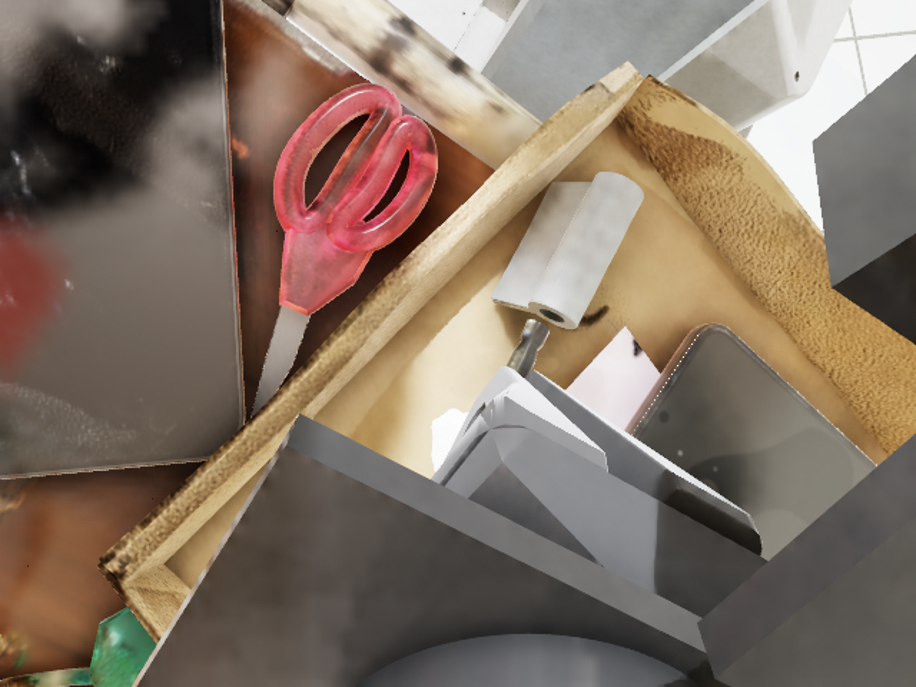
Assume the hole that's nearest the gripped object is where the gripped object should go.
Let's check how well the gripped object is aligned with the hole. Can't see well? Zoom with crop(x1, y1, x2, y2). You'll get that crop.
crop(480, 250, 630, 400)
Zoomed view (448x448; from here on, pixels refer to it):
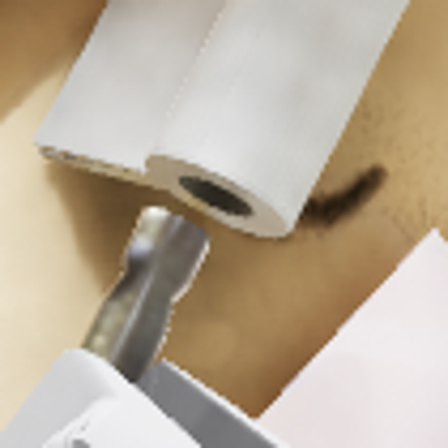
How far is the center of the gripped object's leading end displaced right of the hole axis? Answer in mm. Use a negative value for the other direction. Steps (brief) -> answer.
Leading end at (180, 219), hole at (216, 196)
Gap along the axis ≈ 3.9 mm
Pushed straight in, it lands at (199, 182)
Its miss has a component of 21.1 px left
Scale that way ≈ 11.14 px/mm
Offset = 21.1 / 11.14 = 1.9 mm
Final answer: -1.9
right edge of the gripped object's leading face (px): (213, 236)
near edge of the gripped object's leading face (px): (184, 211)
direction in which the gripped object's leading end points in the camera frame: [0.46, -0.87, 0.18]
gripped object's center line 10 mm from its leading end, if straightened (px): (129, 317)
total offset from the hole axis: 2.7 mm
